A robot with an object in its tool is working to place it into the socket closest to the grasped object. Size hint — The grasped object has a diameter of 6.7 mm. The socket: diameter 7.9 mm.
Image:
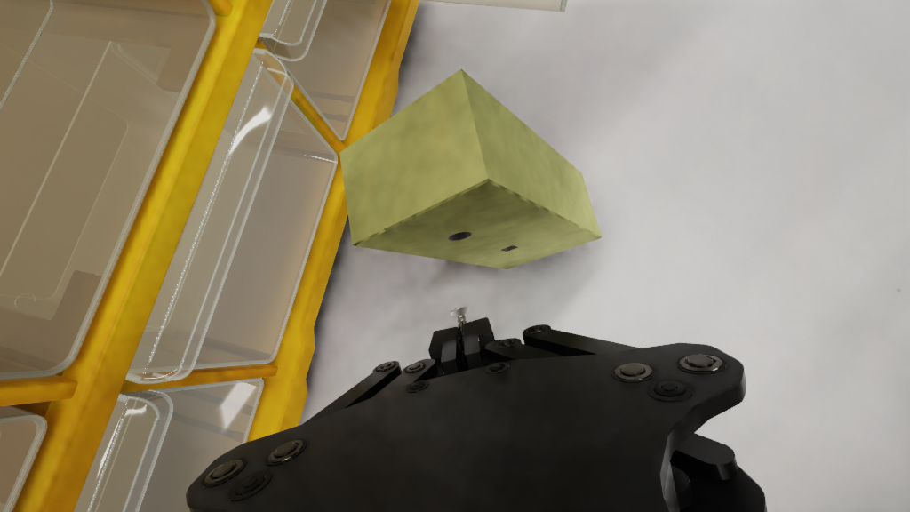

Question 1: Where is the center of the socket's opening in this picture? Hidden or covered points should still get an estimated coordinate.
(459, 236)
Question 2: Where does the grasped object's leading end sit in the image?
(459, 309)
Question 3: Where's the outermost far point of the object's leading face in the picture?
(460, 311)
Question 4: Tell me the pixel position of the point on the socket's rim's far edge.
(460, 239)
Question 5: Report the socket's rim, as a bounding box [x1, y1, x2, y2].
[449, 232, 470, 240]
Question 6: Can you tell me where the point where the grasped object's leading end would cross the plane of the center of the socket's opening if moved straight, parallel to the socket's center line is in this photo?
(445, 241)
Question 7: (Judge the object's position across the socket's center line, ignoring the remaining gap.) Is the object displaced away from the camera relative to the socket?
Yes
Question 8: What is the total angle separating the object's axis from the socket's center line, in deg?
6°
